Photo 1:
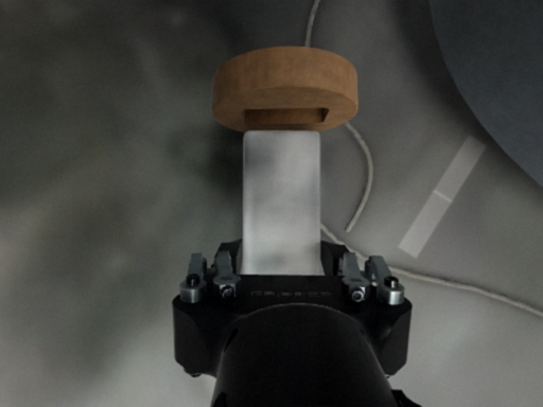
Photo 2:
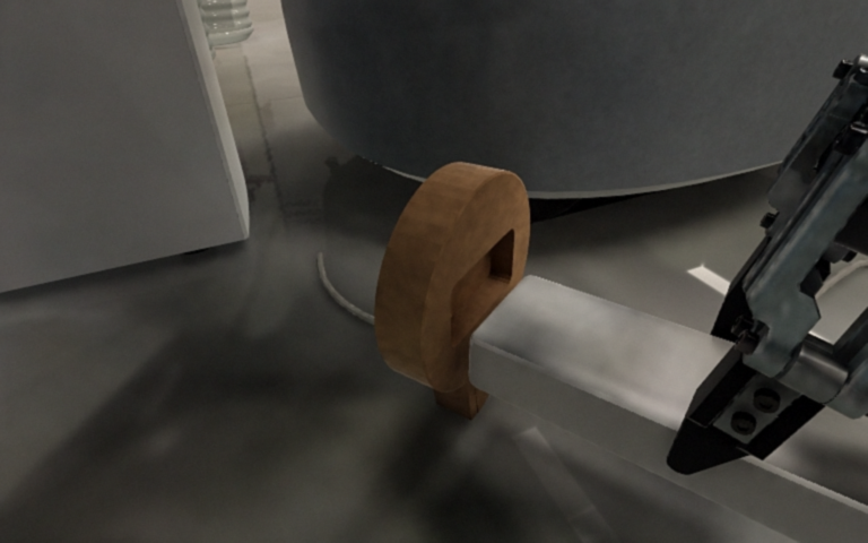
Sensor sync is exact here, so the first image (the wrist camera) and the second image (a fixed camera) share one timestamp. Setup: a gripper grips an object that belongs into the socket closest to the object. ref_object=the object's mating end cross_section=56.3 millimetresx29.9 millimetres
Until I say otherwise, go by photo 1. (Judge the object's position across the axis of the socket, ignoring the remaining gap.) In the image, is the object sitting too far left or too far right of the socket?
Left
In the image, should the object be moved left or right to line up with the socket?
Right
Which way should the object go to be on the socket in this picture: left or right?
right
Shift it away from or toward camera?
Toward
